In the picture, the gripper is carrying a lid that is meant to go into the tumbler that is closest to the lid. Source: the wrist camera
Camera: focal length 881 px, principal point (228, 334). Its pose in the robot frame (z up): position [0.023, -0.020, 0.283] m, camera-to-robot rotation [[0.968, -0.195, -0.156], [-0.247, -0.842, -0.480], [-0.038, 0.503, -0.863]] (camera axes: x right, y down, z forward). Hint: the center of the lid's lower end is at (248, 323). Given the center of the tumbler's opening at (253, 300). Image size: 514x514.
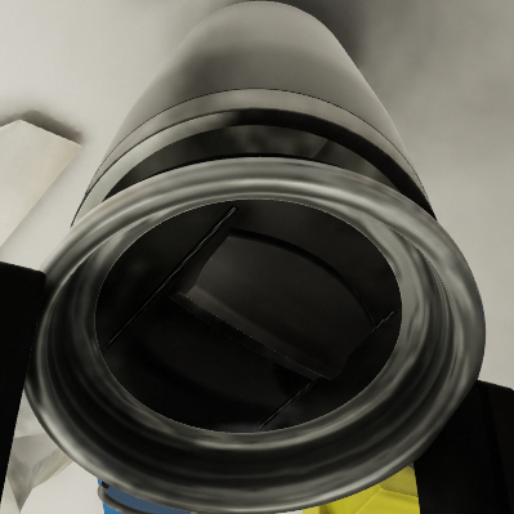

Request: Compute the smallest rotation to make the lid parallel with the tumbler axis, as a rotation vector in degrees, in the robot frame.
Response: [-12, -1, 0]
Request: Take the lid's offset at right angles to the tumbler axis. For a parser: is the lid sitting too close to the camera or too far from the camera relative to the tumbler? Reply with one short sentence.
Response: It is too close to the camera.
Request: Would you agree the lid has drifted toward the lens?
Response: Yes
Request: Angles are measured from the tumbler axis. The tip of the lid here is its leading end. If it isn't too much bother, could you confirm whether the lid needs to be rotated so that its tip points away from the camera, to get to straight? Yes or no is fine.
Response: Yes
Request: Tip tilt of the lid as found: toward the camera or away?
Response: As found, the tip is tilted 11.1° toward the camera.
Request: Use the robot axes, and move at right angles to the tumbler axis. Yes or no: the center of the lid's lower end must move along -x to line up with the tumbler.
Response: Yes
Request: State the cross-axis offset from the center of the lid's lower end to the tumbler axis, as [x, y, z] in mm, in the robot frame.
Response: [-0.8, -5.4, 0.0]
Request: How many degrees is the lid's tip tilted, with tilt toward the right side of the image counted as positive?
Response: -3.9°
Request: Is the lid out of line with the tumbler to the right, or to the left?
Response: left
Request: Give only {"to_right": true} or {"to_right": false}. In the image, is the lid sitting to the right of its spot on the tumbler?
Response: {"to_right": false}
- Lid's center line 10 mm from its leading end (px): (251, 365)
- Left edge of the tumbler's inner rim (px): (75, 294)
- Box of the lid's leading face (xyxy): [49, 147, 446, 453]
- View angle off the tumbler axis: 27.9 degrees
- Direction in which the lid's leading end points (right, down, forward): [-0.03, -0.66, 0.75]
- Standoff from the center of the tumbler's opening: 18.3 mm
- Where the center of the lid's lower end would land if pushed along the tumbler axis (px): (250, 273)
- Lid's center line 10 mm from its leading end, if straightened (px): (247, 355)
